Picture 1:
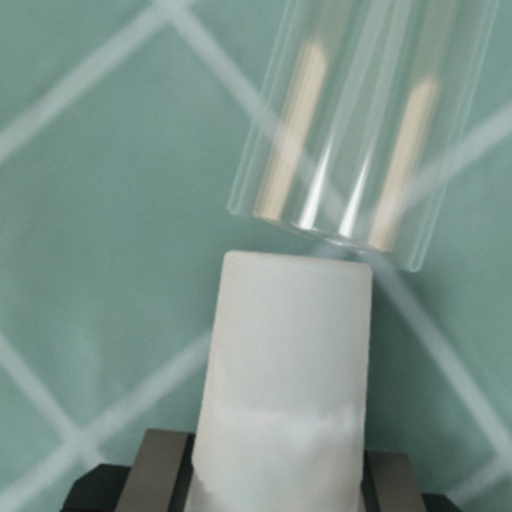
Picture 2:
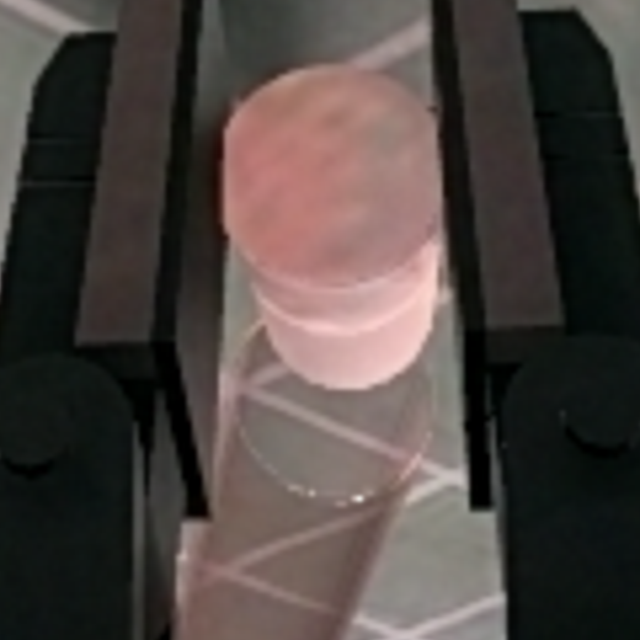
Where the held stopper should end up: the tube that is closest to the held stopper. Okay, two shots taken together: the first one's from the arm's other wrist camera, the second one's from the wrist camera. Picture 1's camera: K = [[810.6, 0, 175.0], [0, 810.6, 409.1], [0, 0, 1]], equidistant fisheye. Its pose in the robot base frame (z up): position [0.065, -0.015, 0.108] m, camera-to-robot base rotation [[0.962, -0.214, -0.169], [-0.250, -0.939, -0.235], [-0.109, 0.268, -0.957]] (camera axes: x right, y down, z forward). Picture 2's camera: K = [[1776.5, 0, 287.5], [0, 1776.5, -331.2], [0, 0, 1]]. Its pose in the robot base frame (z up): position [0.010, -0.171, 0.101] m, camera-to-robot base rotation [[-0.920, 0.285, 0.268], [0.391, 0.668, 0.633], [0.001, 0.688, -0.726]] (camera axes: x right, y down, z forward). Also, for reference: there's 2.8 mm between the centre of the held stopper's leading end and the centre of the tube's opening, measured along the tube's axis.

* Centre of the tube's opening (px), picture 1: (323, 239)
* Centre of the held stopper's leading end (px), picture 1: (299, 256)
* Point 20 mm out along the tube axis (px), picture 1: (263, 426)
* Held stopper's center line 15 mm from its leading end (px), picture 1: (285, 394)
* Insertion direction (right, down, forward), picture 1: [0.27, -0.92, -0.29]
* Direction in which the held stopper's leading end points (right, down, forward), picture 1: [0.08, -0.97, -0.21]
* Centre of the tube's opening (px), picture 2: (331, 392)
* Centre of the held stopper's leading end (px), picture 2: (348, 307)
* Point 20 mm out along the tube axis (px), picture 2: (365, 287)
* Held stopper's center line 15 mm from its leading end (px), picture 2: (339, 237)
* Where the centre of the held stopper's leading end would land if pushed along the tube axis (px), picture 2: (344, 321)
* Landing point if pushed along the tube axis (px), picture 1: (306, 231)

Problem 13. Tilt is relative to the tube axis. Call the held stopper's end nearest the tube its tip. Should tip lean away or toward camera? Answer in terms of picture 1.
toward

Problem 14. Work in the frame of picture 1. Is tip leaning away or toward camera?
away

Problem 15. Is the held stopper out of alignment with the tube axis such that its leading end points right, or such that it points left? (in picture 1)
Left

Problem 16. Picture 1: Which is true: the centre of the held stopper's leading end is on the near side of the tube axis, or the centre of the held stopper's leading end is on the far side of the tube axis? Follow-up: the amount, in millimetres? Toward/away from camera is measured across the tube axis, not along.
6.8 mm to the far side

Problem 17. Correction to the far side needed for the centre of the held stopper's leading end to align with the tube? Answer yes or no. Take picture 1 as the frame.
No

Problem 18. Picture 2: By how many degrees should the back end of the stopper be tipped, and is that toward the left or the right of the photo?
10°, toward the right.

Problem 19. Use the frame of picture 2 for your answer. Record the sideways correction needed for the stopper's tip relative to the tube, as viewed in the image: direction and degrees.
Left, 10°
